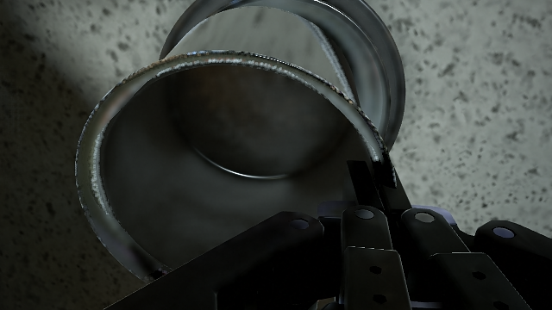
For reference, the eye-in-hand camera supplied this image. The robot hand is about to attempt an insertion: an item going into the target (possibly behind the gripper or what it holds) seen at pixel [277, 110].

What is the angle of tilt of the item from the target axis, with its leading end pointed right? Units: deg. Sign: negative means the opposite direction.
+3

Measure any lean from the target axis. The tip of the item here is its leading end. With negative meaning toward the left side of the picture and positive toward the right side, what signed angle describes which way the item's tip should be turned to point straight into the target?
-3°

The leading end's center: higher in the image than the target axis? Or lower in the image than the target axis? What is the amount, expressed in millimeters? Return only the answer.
higher, 7 mm

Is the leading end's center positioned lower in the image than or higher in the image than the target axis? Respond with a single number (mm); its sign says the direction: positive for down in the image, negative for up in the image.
-7

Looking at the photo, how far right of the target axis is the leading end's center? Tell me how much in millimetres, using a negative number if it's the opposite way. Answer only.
-8

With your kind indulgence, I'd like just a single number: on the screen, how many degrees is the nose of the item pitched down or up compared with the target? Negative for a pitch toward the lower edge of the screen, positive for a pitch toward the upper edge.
+10°

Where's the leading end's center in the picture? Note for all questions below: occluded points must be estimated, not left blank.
(259, 100)

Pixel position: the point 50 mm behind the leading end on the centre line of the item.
(246, 156)

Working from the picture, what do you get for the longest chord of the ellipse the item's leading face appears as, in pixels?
188 px

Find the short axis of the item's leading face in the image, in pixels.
169 px

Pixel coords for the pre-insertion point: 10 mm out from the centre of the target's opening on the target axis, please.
(277, 116)

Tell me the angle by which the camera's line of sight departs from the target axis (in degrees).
16°

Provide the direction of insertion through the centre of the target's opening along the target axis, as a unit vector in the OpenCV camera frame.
[0.03, -0.36, 0.93]

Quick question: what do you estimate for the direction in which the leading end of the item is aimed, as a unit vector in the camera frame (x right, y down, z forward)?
[0.08, -0.52, 0.85]

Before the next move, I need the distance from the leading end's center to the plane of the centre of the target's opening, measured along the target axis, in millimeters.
10 mm

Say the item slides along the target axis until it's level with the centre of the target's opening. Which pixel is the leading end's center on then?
(260, 95)

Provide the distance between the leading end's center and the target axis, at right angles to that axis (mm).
11 mm
